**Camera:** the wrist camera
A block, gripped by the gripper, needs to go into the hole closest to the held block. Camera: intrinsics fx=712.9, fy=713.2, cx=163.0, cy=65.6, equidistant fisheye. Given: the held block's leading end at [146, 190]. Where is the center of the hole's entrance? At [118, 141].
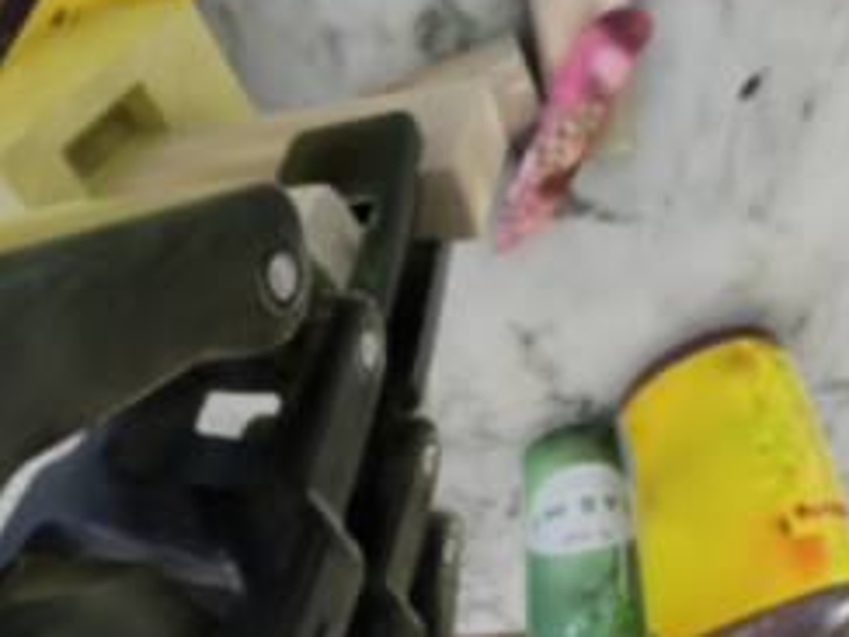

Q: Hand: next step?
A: Swing the block's rear end 12 degrees down in the image and 10 degrees towards the camera, pivoting on its leading end. Roll it 3 degrees counterclockwise, as seen from its rear end. Move the block 9.3 mm up in the image and 6.3 mm towards the camera. Then guide it straight in.

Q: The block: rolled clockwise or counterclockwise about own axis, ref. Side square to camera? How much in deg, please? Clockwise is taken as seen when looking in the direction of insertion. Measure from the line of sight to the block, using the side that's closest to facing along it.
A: counterclockwise, 35 degrees
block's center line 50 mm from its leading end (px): [346, 170]
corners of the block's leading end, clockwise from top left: [160, 131], [189, 182], [131, 251], [97, 198]
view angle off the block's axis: 44 degrees
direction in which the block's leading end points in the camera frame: [-0.71, 0.18, 0.68]
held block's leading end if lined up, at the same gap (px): [130, 143]
